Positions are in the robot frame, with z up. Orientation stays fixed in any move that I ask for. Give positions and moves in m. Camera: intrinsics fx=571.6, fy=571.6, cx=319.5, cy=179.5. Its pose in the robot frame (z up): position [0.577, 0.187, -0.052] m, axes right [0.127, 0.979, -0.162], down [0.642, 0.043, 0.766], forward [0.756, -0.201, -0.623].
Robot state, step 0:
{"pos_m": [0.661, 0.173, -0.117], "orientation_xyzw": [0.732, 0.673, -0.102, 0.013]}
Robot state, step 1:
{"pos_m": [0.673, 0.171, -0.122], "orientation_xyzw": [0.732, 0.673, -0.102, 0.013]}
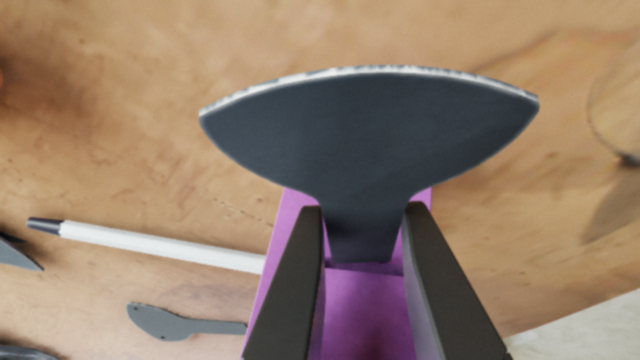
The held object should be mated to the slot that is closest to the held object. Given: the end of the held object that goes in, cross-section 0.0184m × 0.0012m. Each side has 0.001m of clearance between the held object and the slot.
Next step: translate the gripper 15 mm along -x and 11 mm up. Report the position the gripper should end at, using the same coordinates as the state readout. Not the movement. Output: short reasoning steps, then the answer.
Now at [0.673, 0.171, -0.122]
Move by [-0.015, 0.000, 0.011]
x: 0.673 - 0.015 = 0.658
y: 0.171 + 0.000 = 0.171
z: -0.122 + 0.011 = -0.111
=> [0.658, 0.171, -0.111]
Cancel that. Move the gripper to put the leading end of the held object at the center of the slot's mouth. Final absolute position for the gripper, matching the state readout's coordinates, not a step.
[0.673, 0.172, -0.120]
